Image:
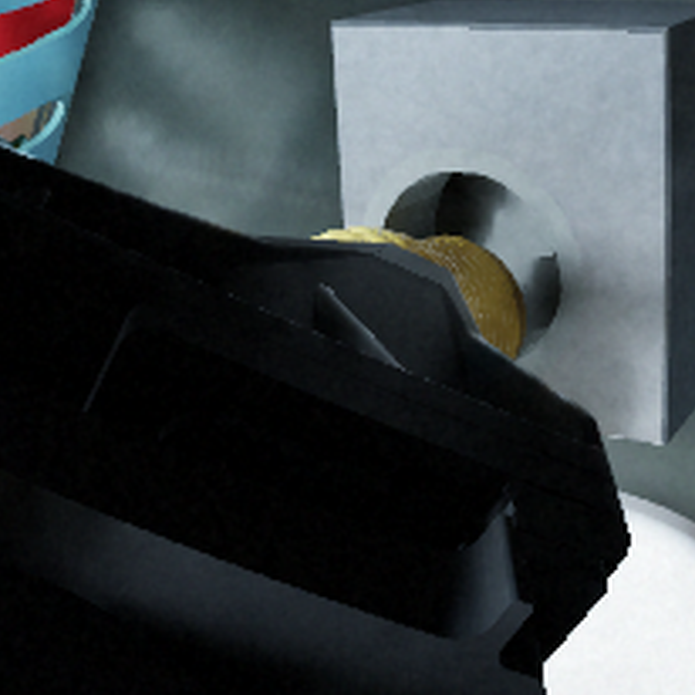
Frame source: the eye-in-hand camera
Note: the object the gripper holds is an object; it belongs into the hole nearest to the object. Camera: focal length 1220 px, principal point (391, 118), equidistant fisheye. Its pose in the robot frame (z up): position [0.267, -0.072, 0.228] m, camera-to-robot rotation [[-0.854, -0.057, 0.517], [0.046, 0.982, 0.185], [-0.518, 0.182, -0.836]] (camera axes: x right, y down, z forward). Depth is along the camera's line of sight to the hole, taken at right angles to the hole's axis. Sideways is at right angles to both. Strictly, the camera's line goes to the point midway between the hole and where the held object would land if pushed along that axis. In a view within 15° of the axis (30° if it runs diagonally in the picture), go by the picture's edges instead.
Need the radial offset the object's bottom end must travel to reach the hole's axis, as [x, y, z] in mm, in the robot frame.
[2.3, -6.5, 0.0]
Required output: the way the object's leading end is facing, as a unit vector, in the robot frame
[-0.19, 0.09, -0.98]
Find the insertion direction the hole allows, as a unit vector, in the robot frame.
[0.00, 0.00, -1.00]
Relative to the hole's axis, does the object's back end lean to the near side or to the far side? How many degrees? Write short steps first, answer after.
Leading end at (472, 310)
10 mm back along its center line: (436, 321)
If it were straight, that would be at (445, 328)
The difference has a component of 4.5 px to the far side
At about 4.67 px/mm, that's 4.5 / 4.67 = 1.0 mm
Its back end leans asin(1.0 / 10) = 6° that way, so its leading end points to the near side
=> 6° to the far side
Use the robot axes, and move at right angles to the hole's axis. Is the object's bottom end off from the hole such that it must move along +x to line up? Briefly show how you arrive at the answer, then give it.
Move toward the bottom of the picture ≈ -6.6 mm, along [-0.59, 0.81, 0.00]
Move to the far side ≈ -2.0 mm, along [0.81, 0.59, 0.00]
x: -6.6 × -0.59 + -2.0 × 0.81 = 2.3 mm
=> yes
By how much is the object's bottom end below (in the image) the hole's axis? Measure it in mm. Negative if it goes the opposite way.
6.6
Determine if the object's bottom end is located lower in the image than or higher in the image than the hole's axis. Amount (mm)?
6.6 mm lower
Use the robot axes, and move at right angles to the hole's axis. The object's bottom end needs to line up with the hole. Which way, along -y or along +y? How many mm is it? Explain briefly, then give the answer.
Move toward the bottom of the picture ≈ -6.6 mm, along [-0.59, 0.81, 0.00]
Move to the far side ≈ -2.0 mm, along [0.81, 0.59, 0.00]
y: -6.6 × 0.81 + -2.0 × 0.59 = -6.5 mm
=> 6.5 mm -y
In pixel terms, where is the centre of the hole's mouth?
(466, 271)
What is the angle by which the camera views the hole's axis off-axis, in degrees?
33
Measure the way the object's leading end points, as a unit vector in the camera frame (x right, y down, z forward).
[0.67, -0.08, 0.74]
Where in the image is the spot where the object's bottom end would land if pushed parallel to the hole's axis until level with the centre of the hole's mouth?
(478, 306)
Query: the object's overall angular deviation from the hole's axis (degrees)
12
